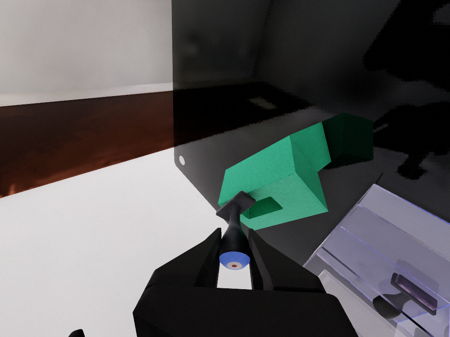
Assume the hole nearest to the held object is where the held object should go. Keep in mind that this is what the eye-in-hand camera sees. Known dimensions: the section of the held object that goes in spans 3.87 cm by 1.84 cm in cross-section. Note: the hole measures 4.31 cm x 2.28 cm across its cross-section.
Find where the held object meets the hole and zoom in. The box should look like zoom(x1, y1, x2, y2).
zoom(140, 140, 320, 320)
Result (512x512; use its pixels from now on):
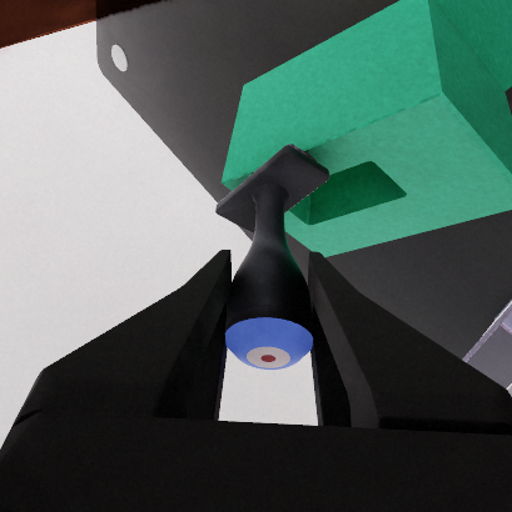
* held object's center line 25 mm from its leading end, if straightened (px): x=260, y=243
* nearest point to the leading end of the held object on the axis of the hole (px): x=336, y=205
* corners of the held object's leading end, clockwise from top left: x=226, y=194, x=289, y=140, x=318, y=158, x=254, y=209
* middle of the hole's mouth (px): x=337, y=196

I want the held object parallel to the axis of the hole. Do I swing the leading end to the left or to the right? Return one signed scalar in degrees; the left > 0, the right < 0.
-6
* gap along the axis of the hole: 3.9 mm
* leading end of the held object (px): x=270, y=176
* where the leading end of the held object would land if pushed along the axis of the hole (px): x=272, y=167

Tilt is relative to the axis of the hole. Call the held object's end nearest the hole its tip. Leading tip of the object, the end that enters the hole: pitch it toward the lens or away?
Toward the lens
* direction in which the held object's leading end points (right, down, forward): [0.06, -0.59, 0.80]

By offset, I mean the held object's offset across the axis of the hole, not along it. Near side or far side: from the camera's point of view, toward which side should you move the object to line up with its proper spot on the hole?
Far side

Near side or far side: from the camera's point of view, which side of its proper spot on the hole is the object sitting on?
Near side

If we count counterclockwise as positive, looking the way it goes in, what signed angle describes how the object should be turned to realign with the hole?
-11°
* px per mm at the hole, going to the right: 2.9
